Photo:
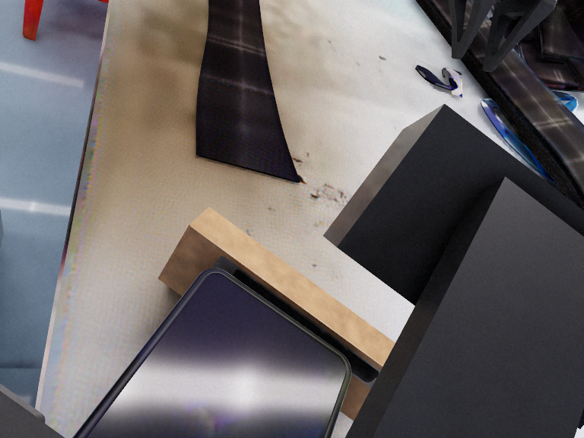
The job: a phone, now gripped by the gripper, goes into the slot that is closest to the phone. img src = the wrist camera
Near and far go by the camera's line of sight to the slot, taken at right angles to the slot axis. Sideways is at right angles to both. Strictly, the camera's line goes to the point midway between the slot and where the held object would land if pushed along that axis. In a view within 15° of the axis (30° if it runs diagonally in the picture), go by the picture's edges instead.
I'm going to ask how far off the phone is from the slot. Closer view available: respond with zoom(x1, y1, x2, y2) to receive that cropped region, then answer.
zoom(130, 148, 420, 438)
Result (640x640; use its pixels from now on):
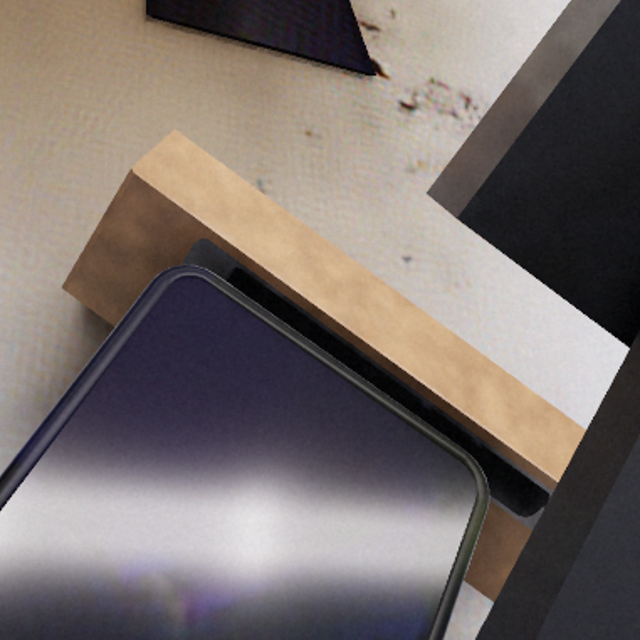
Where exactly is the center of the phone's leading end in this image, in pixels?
(334, 368)
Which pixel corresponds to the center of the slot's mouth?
(382, 394)
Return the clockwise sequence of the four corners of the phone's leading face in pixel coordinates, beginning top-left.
(197, 256), (487, 461), (464, 476), (182, 277)
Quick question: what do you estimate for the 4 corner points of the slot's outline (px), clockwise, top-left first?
(235, 264), (554, 497), (526, 521), (214, 293)
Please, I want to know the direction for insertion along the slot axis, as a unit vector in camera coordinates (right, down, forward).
[0.29, -0.42, 0.86]
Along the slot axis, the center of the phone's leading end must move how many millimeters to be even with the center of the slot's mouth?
2.9 mm
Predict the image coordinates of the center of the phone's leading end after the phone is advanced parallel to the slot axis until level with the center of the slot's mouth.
(338, 360)
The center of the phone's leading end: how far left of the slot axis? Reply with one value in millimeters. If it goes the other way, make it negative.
10.8
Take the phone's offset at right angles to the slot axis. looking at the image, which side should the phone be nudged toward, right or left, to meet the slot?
right
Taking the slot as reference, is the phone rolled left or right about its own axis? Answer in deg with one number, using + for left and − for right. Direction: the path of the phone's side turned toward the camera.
-1
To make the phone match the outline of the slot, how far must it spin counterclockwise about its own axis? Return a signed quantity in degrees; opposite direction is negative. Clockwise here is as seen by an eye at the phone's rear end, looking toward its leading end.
1
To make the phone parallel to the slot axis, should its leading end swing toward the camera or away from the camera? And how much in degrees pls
Away, 13 degrees
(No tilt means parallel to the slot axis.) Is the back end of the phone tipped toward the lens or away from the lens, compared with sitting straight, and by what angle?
Away from the lens, 13°
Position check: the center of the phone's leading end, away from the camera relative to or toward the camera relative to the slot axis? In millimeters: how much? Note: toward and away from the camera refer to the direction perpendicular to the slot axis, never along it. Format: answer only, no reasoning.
Toward, 2.7 mm
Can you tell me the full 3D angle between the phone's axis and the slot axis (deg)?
13 degrees
